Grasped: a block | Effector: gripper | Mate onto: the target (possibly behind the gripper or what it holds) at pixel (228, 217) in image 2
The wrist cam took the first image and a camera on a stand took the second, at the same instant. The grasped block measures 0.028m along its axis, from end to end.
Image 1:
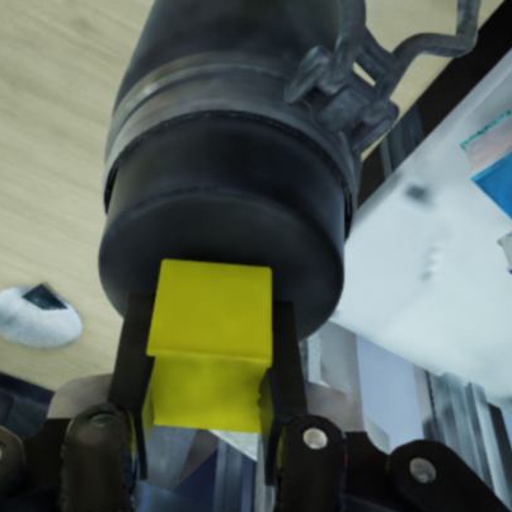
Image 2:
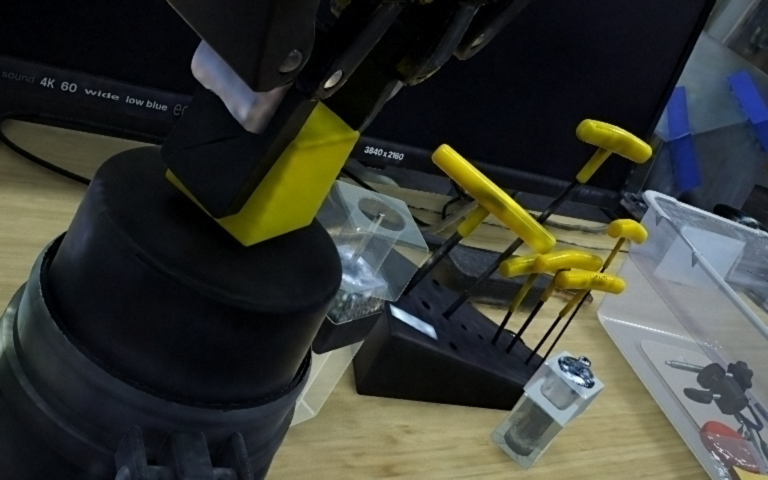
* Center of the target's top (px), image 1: [219, 287]
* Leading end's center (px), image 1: [216, 300]
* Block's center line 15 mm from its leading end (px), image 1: [211, 347]
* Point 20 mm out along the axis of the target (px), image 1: [212, 349]
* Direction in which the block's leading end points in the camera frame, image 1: [0.07, -0.62, 0.78]
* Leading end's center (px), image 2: [239, 202]
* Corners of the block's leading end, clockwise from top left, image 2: [162, 176], [232, 160], [309, 226], [246, 250]
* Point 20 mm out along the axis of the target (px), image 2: [262, 149]
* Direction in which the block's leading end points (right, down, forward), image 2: [-0.48, 0.75, 0.45]
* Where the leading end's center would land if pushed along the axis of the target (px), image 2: [231, 218]
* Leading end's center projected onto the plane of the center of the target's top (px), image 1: [217, 285]
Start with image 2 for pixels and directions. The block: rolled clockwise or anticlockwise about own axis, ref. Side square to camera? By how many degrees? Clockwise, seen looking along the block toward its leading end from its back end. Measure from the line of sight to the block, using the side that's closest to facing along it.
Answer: 26.3° clockwise
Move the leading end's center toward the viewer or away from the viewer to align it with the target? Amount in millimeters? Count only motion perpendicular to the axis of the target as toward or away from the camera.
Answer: 0.1 mm toward
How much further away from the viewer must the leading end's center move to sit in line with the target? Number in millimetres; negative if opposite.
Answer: -0.1
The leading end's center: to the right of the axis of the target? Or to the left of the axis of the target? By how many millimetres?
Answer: 0.7 mm right
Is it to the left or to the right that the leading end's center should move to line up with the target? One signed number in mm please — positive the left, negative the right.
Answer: +0.7
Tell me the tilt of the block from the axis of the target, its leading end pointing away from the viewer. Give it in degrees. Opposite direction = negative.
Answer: +1.1
